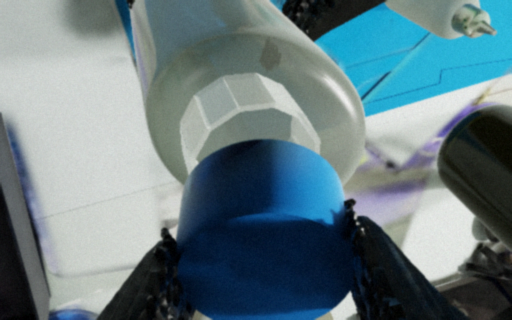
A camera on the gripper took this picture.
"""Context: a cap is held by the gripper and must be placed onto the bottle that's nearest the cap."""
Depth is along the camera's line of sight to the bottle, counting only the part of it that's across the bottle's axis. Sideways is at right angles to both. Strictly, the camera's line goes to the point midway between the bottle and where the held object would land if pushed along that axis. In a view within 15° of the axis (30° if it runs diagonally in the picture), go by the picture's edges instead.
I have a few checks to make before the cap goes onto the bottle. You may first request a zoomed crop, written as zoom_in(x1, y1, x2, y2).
zoom_in(130, 0, 440, 310)
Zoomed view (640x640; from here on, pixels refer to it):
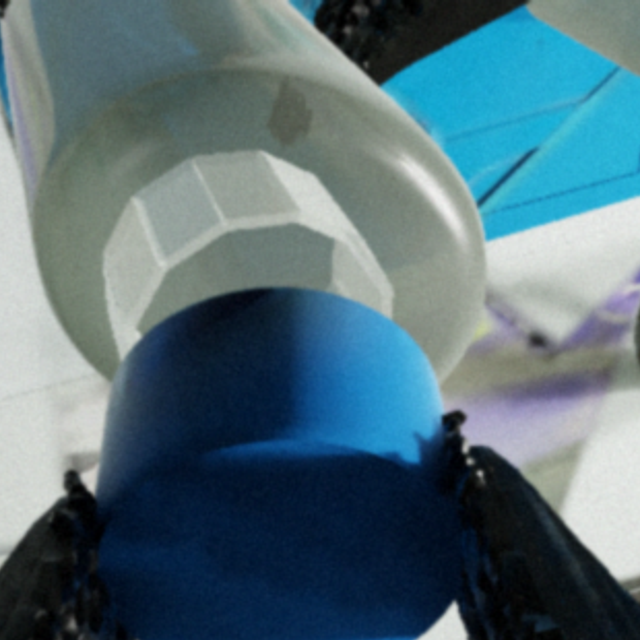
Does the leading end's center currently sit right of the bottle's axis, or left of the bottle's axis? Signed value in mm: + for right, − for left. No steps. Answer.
-2.8
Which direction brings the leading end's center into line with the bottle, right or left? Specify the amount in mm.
2.8 mm right
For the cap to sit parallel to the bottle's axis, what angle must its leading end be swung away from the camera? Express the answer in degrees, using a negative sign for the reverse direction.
0.2
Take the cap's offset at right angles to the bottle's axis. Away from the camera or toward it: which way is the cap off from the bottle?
away
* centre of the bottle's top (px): (262, 339)
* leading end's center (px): (274, 422)
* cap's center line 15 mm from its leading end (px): (279, 522)
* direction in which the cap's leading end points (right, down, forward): [-0.03, -0.61, 0.79]
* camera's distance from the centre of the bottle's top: 11.7 cm
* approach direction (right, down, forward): [-0.26, -0.52, 0.81]
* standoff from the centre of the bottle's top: 6.0 mm
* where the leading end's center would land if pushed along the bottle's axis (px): (260, 392)
